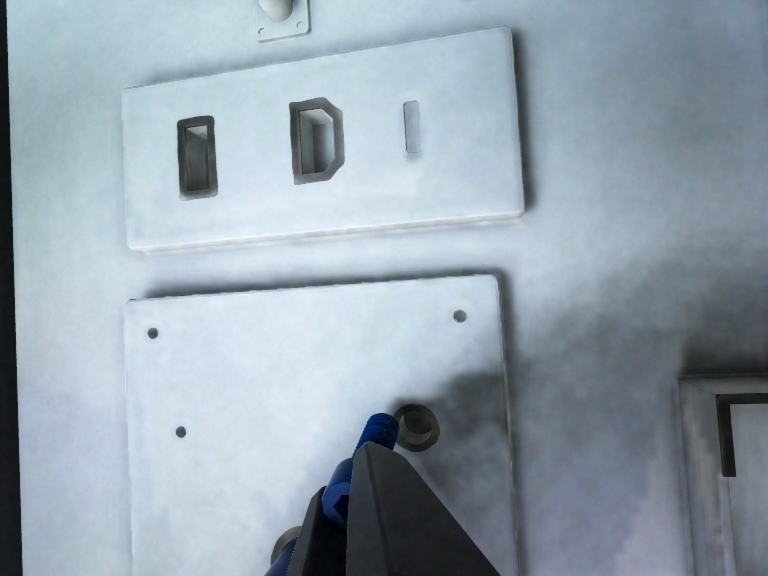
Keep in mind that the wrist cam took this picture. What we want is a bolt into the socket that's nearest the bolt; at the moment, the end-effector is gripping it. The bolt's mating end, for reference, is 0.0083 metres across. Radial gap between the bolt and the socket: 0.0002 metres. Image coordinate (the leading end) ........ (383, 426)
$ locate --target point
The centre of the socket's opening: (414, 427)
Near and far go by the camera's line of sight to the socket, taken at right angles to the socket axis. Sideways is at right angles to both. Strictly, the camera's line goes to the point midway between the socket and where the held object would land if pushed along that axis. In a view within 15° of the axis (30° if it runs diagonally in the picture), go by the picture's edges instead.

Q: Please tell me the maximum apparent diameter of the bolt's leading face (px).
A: 33

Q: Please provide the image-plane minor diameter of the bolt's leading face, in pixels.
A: 27

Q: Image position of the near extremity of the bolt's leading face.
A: (390, 414)

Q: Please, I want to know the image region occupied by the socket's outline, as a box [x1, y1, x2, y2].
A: [398, 411, 431, 444]

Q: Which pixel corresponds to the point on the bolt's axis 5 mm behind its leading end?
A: (379, 437)

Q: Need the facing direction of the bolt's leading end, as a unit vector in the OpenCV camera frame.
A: [0.21, -0.30, 0.93]

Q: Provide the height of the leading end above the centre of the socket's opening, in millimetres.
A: 7.4

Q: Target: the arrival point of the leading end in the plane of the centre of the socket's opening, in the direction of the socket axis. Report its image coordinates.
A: (388, 419)

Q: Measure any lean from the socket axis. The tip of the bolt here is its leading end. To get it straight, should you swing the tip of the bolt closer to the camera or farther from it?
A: farther

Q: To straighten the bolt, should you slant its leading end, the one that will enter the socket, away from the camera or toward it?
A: away

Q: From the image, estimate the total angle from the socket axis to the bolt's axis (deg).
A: 19
